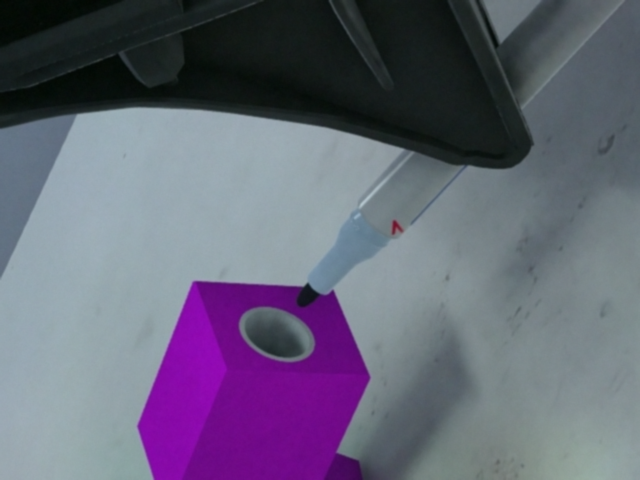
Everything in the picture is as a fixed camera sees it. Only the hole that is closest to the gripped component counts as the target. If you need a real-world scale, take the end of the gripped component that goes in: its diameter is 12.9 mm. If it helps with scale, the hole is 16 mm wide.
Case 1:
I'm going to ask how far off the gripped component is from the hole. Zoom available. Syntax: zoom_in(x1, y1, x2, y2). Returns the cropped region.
zoom_in(170, 130, 460, 420)
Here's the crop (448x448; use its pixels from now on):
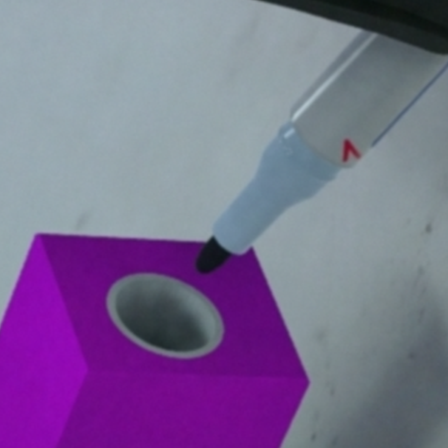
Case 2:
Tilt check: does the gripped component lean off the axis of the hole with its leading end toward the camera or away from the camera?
Toward
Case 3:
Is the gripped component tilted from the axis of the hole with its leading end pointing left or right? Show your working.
Leading end at [198, 270]
30 mm back along its center line: [319, 140]
If it were straight, that would be at [262, 120]
The difference has a component of 60.8 px right
At about 6.82 px/mm, that's 60.8 / 6.82 = 8.9 mm
Its tail end leans asin(8.9 / 30) = 17° that way, so its leading end points left
Answer: Left
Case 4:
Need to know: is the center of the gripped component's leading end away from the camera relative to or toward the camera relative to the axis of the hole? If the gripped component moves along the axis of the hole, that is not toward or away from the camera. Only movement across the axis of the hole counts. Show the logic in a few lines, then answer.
Leading end at [198, 270], hole at [165, 315]
Gap along the axis ≈ 9.2 mm
Pushed straight in, it lands at [179, 315]
Its miss has a component of 5.6 px away from the camera
Scale that way ≈ 4.05 px/mm
Offset = 5.6 / 4.05 = 1.4 mm
Answer: Away
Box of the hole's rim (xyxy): [115, 279, 215, 351]
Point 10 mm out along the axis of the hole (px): [185, 267]
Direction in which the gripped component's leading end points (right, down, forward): [-0.60, 0.65, 0.47]
